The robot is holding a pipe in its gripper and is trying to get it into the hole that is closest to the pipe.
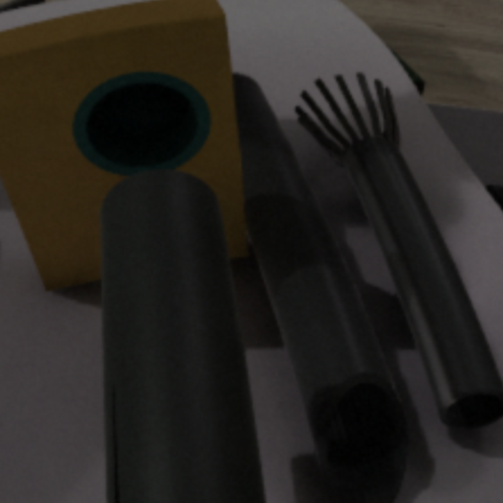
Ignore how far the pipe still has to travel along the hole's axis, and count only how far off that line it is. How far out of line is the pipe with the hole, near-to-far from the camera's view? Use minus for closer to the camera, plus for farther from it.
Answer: -7.6 mm
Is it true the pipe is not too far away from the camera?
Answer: Yes
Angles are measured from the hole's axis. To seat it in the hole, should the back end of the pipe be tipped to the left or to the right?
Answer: right
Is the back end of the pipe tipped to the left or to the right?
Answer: left
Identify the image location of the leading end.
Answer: (160, 213)
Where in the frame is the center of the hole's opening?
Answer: (142, 126)
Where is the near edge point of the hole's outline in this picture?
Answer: (132, 83)
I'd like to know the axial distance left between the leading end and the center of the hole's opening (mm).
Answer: 58.6
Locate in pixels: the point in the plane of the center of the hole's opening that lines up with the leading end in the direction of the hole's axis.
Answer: (136, 106)
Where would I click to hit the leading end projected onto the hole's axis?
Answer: (166, 236)
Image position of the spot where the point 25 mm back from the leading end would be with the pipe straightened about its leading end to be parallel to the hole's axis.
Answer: (173, 277)
